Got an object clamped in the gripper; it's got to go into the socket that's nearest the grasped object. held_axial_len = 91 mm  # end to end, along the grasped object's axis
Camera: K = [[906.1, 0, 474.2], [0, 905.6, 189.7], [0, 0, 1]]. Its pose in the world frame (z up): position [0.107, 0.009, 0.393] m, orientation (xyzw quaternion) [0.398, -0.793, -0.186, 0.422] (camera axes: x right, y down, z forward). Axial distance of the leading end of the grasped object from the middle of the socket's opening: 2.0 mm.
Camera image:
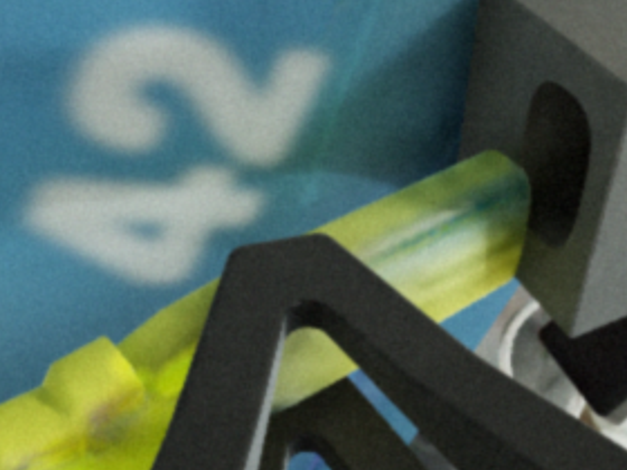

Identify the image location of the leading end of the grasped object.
(507, 212)

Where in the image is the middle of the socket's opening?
(551, 167)

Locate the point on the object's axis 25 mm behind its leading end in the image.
(402, 266)

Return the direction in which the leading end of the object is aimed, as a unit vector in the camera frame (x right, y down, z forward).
[0.72, -0.34, 0.60]

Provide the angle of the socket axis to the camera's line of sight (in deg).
56

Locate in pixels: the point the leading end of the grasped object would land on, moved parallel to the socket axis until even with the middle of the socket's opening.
(516, 210)

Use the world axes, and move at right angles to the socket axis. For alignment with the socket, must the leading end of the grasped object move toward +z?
yes

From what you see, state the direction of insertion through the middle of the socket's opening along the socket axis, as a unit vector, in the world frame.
[-0.56, -0.83, 0.00]

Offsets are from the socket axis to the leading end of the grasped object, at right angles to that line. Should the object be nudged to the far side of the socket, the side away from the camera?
No

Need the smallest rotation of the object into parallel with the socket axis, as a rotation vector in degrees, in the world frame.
[-9, 6, 1]

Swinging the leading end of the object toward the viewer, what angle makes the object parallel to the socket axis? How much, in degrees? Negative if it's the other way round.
+8

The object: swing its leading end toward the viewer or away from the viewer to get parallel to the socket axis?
toward

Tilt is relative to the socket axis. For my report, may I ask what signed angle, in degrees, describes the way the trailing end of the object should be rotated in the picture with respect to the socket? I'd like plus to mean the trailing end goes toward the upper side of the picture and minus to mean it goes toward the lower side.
+7°

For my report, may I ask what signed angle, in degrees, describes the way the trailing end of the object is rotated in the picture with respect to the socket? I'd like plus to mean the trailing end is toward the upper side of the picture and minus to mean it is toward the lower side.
-7°

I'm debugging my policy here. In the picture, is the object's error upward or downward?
Downward
